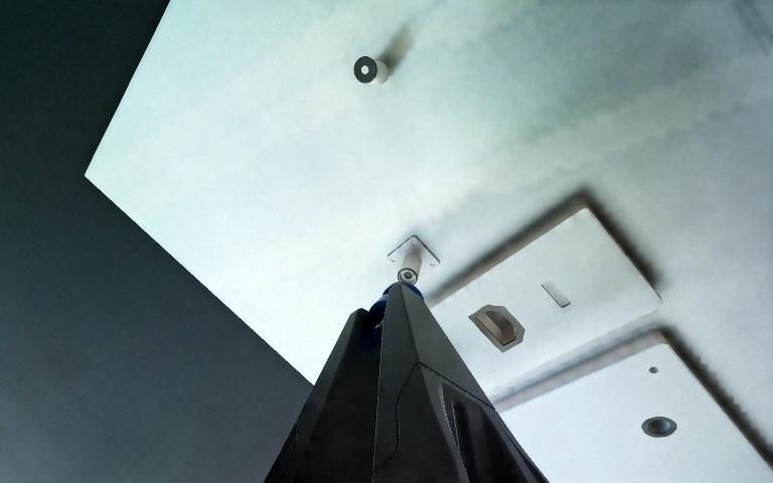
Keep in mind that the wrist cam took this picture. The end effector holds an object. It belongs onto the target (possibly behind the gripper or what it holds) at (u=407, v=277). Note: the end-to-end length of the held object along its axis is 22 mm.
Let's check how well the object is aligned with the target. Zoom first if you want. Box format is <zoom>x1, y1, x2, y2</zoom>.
<zoom>320, 210, 490, 380</zoom>
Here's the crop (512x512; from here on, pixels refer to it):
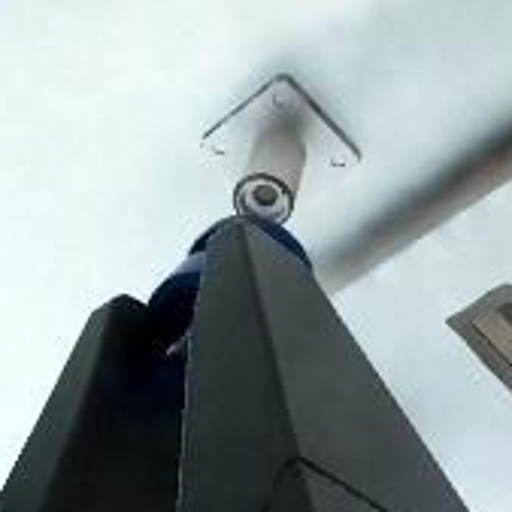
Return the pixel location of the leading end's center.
(252, 273)
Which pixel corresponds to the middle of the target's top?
(262, 203)
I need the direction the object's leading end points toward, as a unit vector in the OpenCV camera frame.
[0.36, -0.25, 0.90]
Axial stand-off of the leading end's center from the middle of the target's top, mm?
23.2 mm
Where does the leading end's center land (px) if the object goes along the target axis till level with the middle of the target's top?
(281, 177)
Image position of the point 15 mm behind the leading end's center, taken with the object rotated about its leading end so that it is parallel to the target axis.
(227, 358)
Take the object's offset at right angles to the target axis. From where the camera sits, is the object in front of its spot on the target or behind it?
in front
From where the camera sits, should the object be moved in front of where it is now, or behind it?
behind
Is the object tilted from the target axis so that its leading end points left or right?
right
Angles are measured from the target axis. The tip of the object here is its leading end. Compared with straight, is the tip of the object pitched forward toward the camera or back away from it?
The tip is pitched back away from the camera.
